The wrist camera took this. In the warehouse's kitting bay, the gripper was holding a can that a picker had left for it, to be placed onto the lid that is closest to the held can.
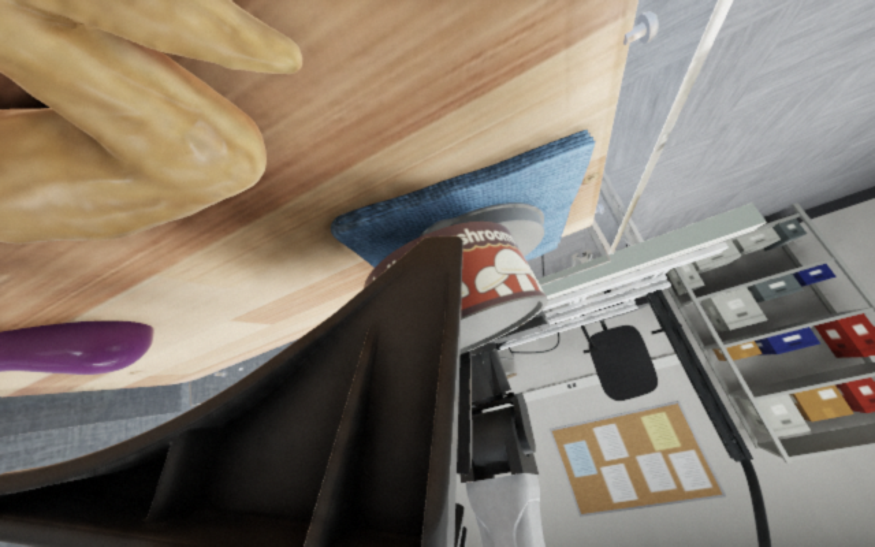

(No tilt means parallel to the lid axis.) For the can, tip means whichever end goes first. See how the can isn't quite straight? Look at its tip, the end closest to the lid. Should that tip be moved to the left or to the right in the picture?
Right

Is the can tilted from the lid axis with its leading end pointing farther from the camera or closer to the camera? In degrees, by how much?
2° farther

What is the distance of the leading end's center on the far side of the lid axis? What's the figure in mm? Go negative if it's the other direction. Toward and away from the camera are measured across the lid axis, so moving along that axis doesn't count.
-26.1

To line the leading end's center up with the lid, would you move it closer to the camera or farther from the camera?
Farther
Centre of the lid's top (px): (484, 256)
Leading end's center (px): (440, 271)
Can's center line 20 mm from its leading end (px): (458, 313)
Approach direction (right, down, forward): [-0.25, -0.90, 0.34]
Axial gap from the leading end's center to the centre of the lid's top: 10.2 mm
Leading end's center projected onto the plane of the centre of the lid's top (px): (434, 249)
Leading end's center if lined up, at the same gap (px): (490, 274)
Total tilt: 7°
